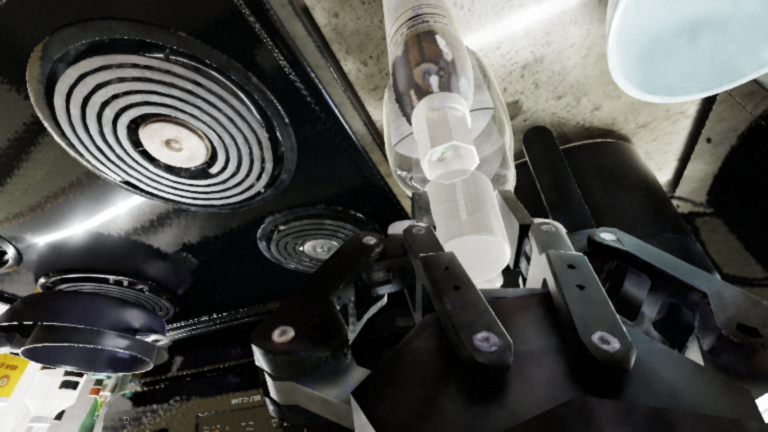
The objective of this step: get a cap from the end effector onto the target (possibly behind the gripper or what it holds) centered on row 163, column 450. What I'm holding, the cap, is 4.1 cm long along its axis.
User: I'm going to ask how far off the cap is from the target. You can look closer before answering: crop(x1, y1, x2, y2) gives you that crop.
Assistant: crop(320, 80, 530, 290)
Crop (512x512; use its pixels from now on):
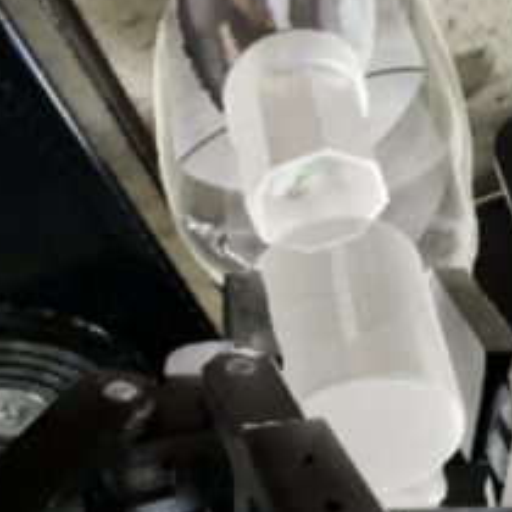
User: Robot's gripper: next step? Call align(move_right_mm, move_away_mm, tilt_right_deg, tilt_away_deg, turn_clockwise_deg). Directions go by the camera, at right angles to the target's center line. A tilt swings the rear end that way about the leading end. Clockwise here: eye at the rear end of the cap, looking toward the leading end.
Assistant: align(0.4, -9.5, 0, 9, 0)
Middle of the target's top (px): [317, 204]
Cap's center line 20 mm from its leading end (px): [349, 354]
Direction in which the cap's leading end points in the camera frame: [0.01, -0.70, 0.72]
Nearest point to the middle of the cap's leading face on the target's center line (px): [329, 256]
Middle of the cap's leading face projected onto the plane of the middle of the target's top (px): [322, 234]
